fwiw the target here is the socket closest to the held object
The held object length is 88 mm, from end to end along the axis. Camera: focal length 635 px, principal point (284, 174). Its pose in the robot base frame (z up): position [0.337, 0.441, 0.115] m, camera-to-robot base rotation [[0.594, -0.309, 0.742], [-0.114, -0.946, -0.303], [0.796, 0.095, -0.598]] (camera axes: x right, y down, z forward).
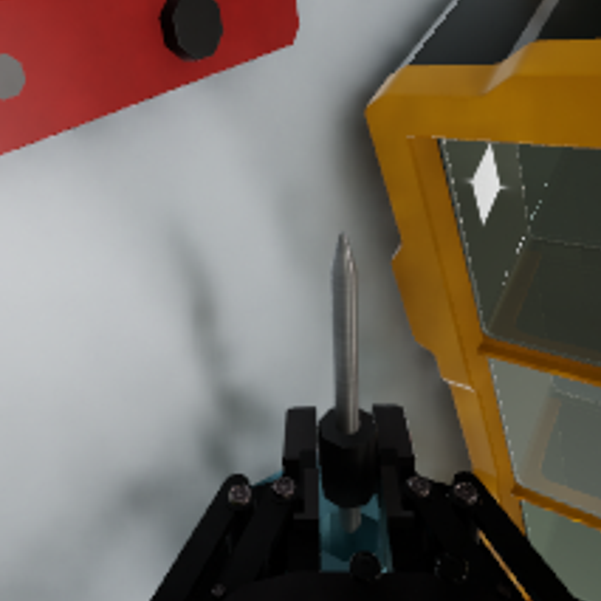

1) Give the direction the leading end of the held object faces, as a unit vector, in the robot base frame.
[0.01, -1.00, -0.08]
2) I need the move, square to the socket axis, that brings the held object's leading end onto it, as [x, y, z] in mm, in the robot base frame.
[0.0, 0.0, -0.2]
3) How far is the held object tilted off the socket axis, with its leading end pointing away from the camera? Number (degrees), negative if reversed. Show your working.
Leading end at (349, 528)
50 mm back along its center line: (346, 375)
If it were straight, that would be at (347, 355)
The difference has a component of 17.0 px toward the camera
At about 1.99 px/mm, that's 17.0 / 1.99 = 8.5 mm
Its back end leans asin(8.5 / 50) = 10° that way, so its leading end points away from the camera
=> 10
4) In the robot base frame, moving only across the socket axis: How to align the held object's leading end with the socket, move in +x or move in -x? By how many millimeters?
0.0 mm
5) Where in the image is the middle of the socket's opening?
(349, 534)
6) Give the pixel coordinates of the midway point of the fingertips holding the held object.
(343, 421)
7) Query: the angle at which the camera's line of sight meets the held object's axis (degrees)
40
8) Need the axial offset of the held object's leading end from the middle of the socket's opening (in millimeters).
2.0
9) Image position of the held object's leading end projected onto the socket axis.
(349, 527)
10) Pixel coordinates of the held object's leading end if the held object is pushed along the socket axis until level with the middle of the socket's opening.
(349, 534)
